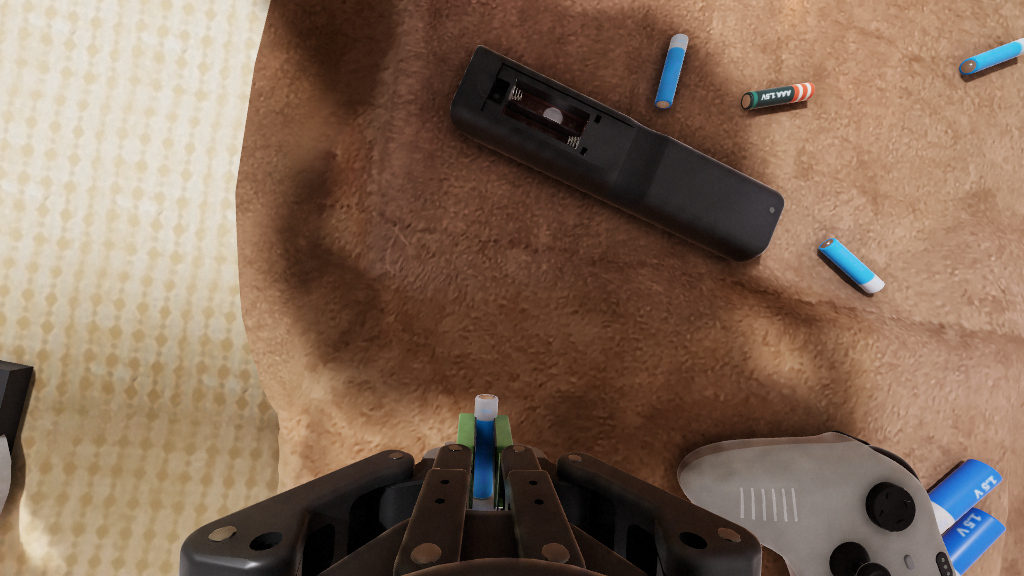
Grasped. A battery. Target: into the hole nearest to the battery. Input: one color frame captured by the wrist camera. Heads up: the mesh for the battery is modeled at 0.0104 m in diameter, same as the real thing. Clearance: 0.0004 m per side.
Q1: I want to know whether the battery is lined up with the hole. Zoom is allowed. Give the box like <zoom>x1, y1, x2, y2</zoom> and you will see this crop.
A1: <zoom>400, 410, 550, 560</zoom>
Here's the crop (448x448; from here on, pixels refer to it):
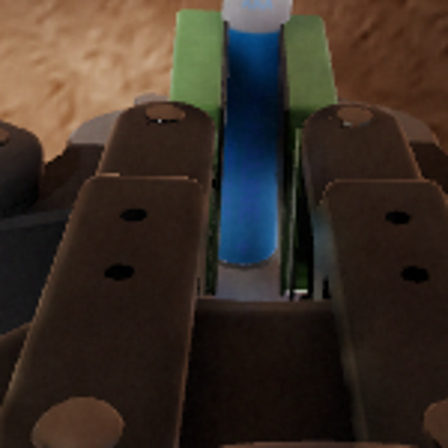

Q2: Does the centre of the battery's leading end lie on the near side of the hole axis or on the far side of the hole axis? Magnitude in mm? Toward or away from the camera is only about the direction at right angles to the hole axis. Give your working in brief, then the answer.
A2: Leading end at x=242, y=254, hole at x=242, y=250
Gap along the axis ≈ 1.0 mm
Pushed straight in, it lands at x=241, y=261
Its miss has a component of 11.0 px to the near side
Scale that way ≈ 3.57 px/mm
Offset = 11.0 / 3.57 = 3.1 mm
Answer: Near side, 3.1 mm

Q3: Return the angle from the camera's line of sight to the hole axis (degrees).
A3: 62 degrees

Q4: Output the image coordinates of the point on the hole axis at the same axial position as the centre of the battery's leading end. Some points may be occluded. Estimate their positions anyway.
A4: x=243, y=243

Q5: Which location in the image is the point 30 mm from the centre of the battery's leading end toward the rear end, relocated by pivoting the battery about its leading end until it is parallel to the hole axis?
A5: x=257, y=56
